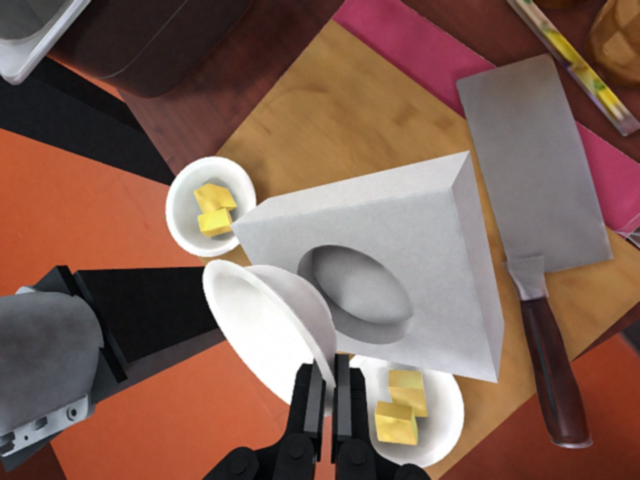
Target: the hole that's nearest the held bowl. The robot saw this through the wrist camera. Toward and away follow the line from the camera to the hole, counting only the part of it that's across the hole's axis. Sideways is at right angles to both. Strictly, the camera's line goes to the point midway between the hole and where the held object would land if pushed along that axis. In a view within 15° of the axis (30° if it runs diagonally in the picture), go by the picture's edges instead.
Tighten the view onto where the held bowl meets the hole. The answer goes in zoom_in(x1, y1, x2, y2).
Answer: zoom_in(210, 130, 490, 410)
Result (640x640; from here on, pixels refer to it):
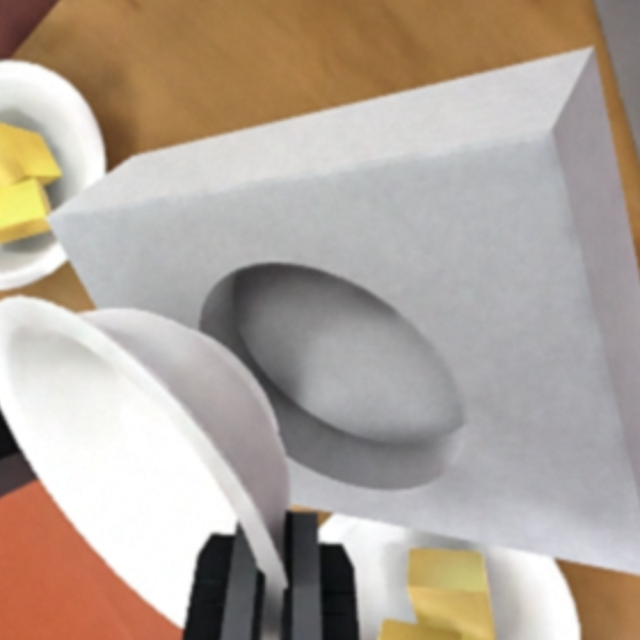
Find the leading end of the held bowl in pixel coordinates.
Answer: (214, 395)
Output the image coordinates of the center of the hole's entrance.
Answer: (319, 384)
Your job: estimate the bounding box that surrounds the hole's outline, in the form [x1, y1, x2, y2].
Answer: [199, 263, 464, 489]
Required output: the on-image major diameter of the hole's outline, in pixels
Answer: 298 px
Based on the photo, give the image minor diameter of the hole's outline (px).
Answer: 182 px
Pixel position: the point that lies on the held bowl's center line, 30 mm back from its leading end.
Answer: (127, 474)
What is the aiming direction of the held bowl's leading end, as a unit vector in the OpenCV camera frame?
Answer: [0.63, -0.46, 0.62]
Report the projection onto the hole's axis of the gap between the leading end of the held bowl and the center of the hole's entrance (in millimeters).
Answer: 12.3 mm
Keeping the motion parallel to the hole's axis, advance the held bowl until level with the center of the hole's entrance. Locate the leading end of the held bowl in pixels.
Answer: (240, 364)
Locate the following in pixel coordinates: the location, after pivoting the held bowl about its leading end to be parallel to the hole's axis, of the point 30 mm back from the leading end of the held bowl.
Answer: (142, 485)
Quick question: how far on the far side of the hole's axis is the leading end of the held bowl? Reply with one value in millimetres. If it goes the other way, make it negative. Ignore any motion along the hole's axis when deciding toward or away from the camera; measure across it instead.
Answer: +14.0
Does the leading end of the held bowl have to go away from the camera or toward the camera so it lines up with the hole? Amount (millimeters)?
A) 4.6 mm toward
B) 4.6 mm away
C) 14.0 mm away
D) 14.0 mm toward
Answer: D
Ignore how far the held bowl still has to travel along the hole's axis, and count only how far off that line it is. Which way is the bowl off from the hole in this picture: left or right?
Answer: left
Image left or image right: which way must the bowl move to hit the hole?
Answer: Image right
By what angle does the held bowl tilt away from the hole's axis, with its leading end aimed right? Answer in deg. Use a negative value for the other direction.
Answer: +8
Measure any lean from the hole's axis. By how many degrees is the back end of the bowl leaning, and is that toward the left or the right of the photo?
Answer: 8°, toward the left.
